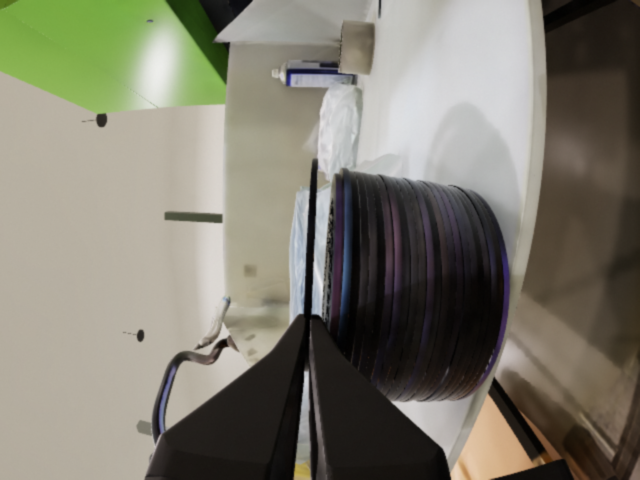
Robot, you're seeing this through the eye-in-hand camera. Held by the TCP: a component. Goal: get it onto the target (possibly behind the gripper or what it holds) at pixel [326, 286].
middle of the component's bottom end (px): [313, 265]
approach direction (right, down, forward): [1.00, 0.06, 0.01]
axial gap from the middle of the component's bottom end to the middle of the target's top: 6.3 mm
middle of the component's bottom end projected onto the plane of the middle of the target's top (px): [326, 265]
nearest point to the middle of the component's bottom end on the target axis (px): [312, 285]
